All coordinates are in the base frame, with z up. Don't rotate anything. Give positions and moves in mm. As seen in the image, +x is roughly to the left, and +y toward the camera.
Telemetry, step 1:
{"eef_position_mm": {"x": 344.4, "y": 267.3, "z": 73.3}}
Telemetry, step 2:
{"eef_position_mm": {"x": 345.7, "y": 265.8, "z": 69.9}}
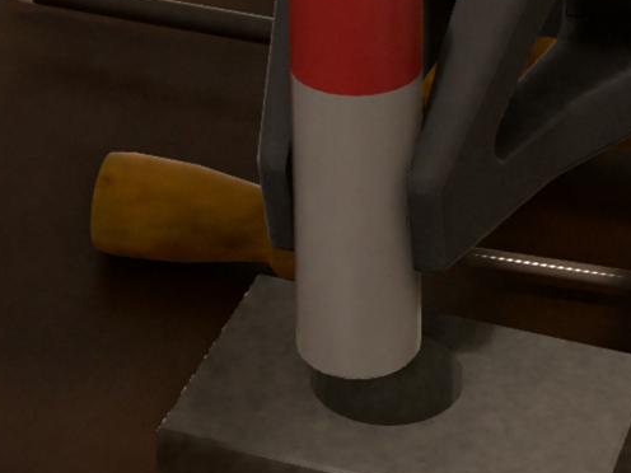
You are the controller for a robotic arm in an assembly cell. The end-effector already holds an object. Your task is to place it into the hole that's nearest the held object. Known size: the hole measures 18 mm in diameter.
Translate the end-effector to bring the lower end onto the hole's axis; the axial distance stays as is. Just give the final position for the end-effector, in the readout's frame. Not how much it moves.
{"x": 342.1, "y": 264.2, "z": 69.9}
